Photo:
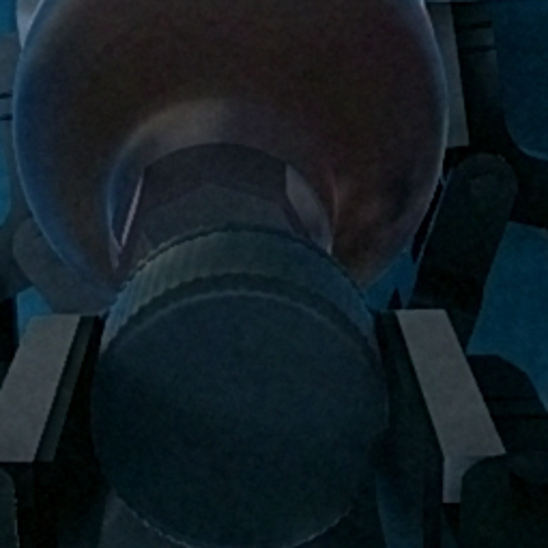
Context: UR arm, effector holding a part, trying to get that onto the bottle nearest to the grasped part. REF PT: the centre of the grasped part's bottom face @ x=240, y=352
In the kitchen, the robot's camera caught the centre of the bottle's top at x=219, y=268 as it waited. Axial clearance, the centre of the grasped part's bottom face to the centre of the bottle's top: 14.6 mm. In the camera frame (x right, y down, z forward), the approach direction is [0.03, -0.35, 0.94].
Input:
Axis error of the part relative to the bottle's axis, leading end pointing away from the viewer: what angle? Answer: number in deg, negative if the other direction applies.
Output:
8
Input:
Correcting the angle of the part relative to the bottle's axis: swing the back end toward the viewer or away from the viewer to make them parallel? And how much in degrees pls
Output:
8° away
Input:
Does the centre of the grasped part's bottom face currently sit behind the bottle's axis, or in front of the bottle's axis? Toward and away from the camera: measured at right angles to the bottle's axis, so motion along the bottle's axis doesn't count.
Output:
Behind
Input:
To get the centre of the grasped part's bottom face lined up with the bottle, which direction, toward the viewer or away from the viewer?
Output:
Toward
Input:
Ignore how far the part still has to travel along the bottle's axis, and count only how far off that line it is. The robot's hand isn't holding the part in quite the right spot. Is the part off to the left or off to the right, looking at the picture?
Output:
It's off to the right.
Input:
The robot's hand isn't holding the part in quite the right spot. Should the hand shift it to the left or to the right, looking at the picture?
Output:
It should shift it to the left.
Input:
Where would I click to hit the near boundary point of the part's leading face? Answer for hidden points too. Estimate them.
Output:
x=246, y=219
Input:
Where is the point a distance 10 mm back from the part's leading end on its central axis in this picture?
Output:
x=239, y=387
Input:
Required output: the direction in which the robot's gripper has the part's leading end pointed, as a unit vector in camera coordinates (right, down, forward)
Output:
[0.02, -0.22, 0.97]
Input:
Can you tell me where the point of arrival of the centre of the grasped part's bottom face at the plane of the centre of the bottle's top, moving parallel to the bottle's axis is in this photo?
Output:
x=242, y=292
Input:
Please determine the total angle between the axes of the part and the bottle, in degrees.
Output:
8
